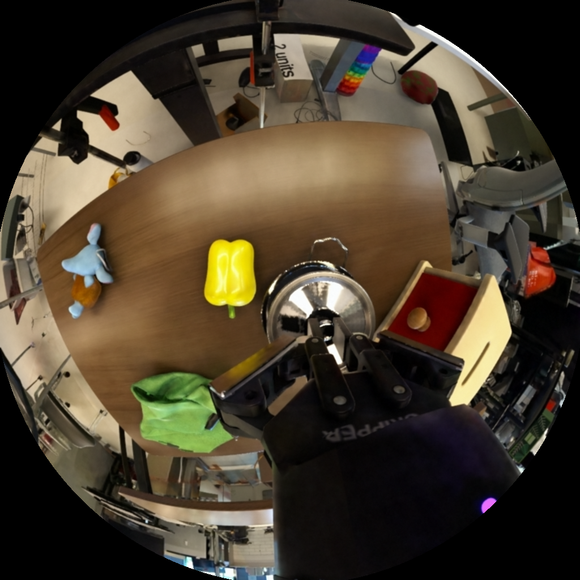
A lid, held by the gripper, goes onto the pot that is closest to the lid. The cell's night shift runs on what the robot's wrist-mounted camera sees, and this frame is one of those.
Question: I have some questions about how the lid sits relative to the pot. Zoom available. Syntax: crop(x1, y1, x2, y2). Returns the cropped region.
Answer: crop(220, 190, 430, 400)
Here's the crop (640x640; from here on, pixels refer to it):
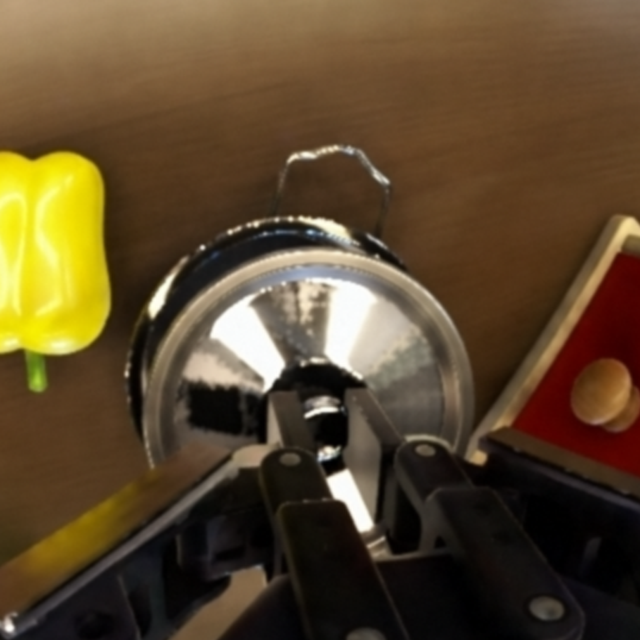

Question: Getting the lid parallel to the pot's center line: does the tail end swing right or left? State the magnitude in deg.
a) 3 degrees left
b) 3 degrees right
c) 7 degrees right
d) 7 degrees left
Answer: c

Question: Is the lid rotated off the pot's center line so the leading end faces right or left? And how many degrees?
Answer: Right, 7 degrees

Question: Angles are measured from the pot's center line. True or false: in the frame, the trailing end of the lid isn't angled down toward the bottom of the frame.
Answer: True

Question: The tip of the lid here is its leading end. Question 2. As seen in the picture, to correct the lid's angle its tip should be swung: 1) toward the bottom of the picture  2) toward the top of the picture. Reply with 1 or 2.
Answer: 2

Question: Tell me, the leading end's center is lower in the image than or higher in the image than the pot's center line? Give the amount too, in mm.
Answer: Lower, 6.4 mm

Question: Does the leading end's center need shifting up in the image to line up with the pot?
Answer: Yes

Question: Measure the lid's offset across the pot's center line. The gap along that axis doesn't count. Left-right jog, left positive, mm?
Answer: 3.5 mm

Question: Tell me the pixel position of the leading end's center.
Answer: x=314, y=418

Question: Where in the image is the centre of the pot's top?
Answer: x=290, y=379

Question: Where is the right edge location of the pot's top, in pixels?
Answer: x=436, y=368

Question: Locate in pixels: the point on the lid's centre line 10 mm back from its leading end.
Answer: x=320, y=427

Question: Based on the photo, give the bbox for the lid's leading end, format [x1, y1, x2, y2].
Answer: [166, 270, 450, 549]

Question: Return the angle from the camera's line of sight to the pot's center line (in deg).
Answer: 27 degrees

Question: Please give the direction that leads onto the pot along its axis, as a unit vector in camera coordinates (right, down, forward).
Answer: [-0.15, -0.26, 0.95]

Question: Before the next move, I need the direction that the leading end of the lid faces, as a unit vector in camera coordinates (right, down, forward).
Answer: [-0.02, -0.07, 1.00]

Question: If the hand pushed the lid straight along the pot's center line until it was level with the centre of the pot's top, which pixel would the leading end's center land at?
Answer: x=300, y=398

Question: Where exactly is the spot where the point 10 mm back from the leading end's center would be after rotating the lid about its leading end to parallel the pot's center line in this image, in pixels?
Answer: x=324, y=433

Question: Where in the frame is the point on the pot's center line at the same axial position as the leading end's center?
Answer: x=303, y=399
